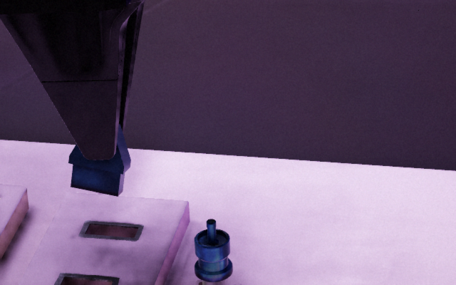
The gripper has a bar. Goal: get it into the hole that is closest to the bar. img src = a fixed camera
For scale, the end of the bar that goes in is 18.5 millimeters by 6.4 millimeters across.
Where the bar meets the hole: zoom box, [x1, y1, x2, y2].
[40, 140, 160, 260]
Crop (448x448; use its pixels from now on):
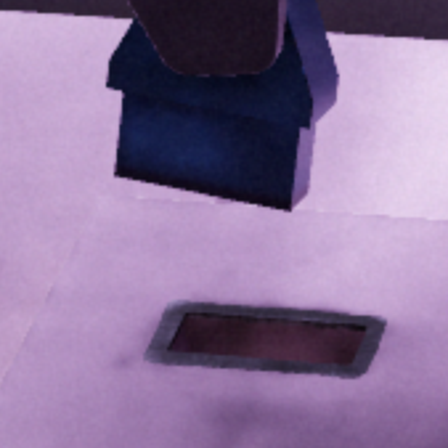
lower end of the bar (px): [211, 184]
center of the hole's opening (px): [267, 338]
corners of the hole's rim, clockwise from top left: [185, 311], [370, 325], [351, 365], [165, 351]
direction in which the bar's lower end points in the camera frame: [-0.13, 0.94, 0.30]
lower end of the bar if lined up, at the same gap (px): [254, 183]
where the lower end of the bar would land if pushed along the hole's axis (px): [225, 339]
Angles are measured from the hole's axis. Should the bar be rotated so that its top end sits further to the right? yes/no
no
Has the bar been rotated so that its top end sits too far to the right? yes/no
yes
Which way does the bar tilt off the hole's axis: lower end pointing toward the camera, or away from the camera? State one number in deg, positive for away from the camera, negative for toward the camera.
-11
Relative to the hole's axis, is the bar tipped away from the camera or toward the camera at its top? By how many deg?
11° away
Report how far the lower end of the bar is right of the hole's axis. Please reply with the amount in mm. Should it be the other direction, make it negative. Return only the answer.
-4.3
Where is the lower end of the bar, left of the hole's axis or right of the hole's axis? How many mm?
4.3 mm left
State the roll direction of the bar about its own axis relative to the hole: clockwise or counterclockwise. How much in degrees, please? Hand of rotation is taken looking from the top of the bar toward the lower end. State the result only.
2° clockwise
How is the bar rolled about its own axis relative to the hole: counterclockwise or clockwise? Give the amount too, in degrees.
2° clockwise
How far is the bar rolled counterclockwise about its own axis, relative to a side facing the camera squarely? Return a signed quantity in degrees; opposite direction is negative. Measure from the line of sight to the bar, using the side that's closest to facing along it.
-15
